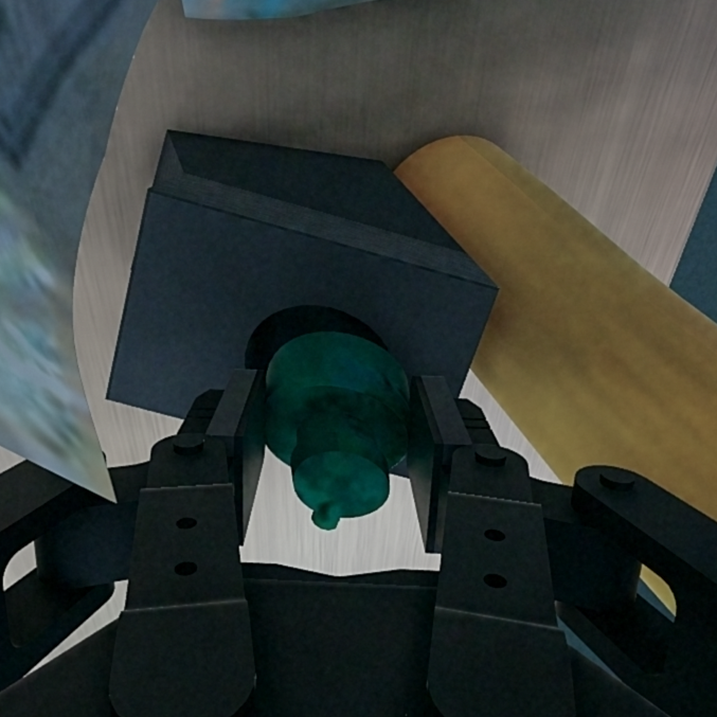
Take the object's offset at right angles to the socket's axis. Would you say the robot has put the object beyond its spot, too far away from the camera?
Yes

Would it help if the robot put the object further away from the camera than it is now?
No

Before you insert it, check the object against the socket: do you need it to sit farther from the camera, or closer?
Closer

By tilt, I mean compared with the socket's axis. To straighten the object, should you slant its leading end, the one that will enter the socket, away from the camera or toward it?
away

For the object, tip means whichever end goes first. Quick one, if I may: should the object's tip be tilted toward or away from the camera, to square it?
Away

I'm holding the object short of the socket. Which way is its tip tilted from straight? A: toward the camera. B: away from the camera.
A

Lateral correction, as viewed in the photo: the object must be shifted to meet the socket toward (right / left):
Left

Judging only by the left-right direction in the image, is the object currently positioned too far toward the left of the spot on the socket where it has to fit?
No

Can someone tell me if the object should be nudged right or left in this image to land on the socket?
It should be nudged left.
